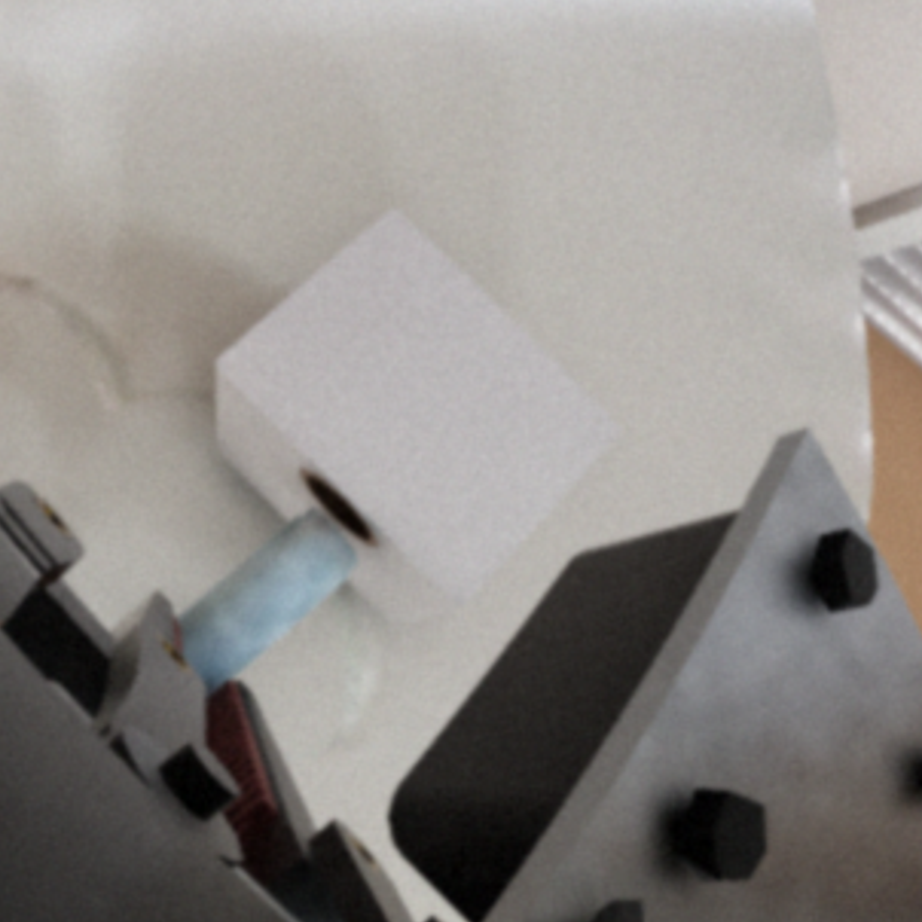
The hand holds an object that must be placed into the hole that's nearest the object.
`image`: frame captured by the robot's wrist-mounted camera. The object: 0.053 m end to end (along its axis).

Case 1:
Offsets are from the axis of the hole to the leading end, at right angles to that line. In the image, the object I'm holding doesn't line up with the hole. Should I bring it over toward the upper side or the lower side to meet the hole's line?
upper

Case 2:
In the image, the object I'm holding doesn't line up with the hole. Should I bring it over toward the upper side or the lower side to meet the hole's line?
upper

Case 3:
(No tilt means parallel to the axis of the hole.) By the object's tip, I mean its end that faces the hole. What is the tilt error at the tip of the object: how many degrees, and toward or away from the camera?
3° toward the camera

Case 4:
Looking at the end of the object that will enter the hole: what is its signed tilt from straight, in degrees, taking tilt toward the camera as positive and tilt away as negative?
3°

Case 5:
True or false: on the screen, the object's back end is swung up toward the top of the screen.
True
